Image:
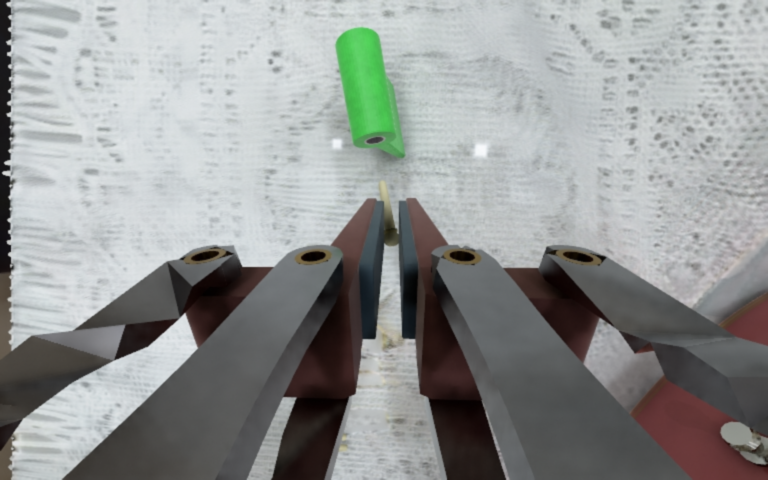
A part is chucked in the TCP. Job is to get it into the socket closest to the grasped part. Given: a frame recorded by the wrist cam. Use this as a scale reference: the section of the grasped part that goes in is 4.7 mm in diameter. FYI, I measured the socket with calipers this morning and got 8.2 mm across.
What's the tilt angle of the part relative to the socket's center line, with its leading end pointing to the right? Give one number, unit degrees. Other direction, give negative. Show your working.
Leading end at (382, 181)
30 mm back along its center line: (392, 245)
If it were straight, that would be at (393, 246)
The difference has a component of 0.7 px to the left
At about 2.24 px/mm, that's 0.7 / 2.24 = 0.3 mm
Its rear end leans asin(0.3 / 30) = 1° that way, so its leading end points to the right
=> +1

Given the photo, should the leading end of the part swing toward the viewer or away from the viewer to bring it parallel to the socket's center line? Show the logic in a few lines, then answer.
If it were straight, the part would be seen about 80° from end-on
It's seen about 67° from end-on
Its rear end leans 80 - 67 = 13° toward the viewer, so its leading end points away from the viewer
=> toward

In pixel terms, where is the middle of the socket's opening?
(374, 140)

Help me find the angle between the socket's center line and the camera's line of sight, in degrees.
72°

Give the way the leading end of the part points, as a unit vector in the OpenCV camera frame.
[-0.16, -0.97, 0.18]

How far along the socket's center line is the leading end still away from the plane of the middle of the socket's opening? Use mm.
19.1 mm

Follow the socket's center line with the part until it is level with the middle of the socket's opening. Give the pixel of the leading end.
(374, 139)
